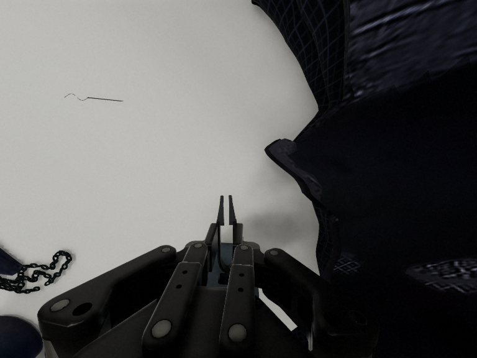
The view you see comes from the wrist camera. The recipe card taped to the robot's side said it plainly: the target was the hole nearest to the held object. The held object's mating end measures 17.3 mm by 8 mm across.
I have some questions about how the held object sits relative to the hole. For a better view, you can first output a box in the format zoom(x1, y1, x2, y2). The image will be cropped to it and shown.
zoom(180, 200, 280, 300)
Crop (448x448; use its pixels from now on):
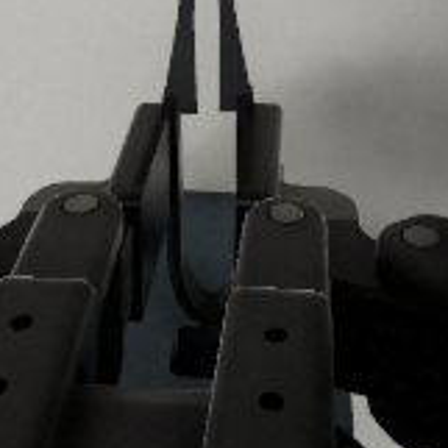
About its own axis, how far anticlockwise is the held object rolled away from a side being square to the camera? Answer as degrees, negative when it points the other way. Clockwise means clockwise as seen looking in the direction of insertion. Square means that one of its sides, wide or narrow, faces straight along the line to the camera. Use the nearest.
-5
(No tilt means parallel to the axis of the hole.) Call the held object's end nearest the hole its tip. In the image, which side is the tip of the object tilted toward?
Right
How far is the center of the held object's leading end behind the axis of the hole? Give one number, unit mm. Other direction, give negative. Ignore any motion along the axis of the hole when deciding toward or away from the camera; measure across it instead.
7.5
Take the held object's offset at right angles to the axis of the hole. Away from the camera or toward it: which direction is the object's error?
Away from the camera.
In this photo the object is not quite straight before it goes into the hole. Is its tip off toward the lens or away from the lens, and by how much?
Away from the lens, 4°
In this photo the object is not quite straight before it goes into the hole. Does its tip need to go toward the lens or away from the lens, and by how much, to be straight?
Toward the lens, 4°
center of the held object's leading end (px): (211, 314)
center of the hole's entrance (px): (226, 352)
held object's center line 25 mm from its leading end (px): (209, 216)
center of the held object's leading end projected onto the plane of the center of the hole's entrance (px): (211, 324)
